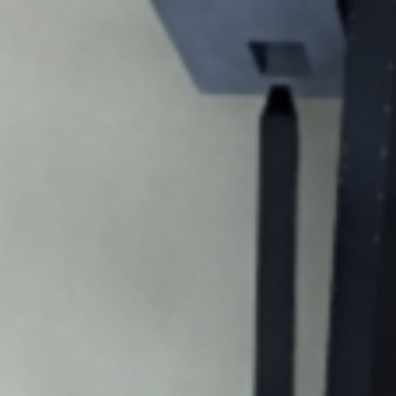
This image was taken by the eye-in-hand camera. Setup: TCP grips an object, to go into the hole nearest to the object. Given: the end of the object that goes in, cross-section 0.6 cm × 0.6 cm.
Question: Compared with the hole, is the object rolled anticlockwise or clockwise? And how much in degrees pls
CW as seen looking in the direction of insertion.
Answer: Can't tell exactly from this view: probably between 24.0° clockwise and 13.0° anticlockwise. I'd look again from closer, or from another side.
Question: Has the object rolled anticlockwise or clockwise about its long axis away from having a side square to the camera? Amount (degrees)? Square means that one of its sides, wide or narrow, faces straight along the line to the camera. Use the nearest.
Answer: Unclear from this view: probably between 18.0° clockwise and 20.0° anticlockwise. A closer look or another angle would help.
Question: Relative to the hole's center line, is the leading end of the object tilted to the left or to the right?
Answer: Left
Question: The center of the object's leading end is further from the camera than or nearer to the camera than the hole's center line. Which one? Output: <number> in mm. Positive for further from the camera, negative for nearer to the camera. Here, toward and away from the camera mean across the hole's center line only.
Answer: -2.7
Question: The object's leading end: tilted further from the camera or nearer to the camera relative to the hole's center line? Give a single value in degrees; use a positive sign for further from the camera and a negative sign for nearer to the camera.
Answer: 5.8
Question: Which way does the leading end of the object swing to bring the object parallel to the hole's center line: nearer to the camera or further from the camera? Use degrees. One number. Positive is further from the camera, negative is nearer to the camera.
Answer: -5.8
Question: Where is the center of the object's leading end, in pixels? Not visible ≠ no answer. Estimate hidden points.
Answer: (280, 89)
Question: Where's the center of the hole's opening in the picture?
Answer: (281, 59)
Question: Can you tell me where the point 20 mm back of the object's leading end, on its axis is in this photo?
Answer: (278, 215)
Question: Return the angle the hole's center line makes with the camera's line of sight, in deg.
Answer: 60.5
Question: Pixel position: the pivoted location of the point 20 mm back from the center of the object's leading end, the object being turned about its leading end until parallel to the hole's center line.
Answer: (258, 218)
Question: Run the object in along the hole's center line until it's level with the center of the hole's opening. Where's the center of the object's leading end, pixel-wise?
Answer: (287, 50)
